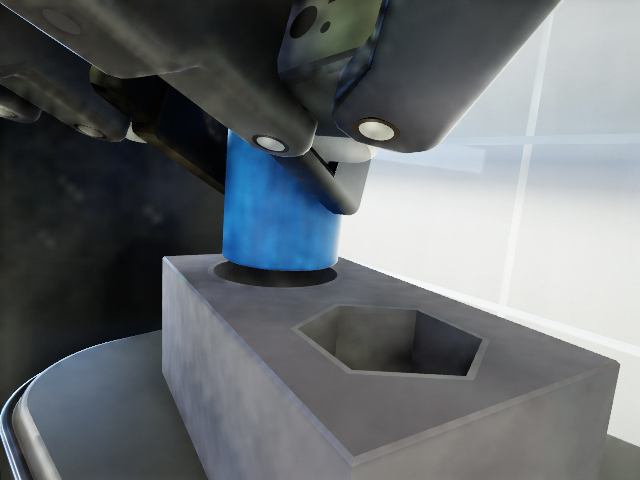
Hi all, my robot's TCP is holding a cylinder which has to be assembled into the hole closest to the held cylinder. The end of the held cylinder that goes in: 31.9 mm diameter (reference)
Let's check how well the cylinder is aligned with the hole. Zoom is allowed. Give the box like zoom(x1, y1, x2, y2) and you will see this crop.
zoom(140, 150, 390, 400)
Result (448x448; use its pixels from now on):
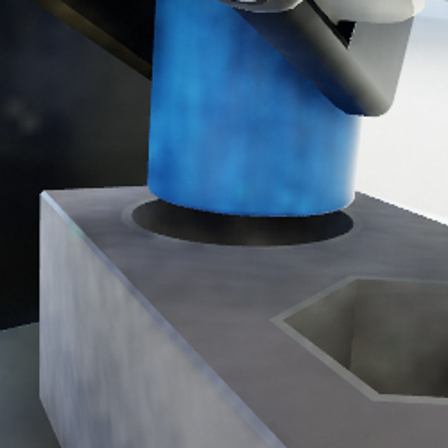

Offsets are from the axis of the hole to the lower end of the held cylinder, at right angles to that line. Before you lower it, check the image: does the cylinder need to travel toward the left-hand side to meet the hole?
Yes

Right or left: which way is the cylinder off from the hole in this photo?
It's off to the right.

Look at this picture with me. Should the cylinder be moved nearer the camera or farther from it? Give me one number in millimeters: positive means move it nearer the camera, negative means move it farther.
+1.8 mm

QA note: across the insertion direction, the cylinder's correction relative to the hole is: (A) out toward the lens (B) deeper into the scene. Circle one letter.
A

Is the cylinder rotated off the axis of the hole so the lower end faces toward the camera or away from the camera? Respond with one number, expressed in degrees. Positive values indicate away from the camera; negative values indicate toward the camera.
0
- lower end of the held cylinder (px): [252, 193]
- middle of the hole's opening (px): [244, 215]
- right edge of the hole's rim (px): [353, 220]
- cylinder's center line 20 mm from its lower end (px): [260, 63]
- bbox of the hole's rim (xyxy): [131, 192, 353, 246]
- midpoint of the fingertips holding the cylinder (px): [274, 34]
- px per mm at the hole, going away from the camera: 1.6
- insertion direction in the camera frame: [-0.07, 0.98, 0.16]
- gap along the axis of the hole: 3.2 mm
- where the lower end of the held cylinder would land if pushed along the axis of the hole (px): [251, 213]
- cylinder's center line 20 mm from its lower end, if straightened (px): [259, 63]
